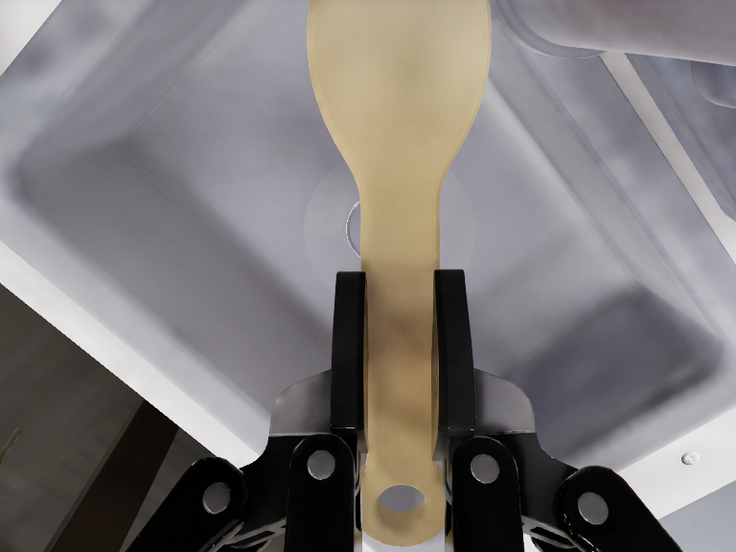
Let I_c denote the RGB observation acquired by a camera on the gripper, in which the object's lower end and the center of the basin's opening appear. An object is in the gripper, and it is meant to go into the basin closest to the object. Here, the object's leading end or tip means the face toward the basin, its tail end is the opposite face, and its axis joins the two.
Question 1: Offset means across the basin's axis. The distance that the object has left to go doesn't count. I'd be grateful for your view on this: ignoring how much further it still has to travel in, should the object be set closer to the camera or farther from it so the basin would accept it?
farther
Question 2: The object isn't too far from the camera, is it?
No, it isn't.
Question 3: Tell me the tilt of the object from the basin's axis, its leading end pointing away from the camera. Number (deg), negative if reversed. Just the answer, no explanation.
8
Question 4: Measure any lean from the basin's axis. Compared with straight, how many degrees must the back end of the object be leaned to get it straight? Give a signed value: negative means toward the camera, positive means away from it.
+8°
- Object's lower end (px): (397, 265)
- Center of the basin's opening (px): (391, 280)
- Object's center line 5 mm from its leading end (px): (397, 271)
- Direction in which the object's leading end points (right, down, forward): [0.03, -0.28, 0.96]
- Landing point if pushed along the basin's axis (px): (392, 209)
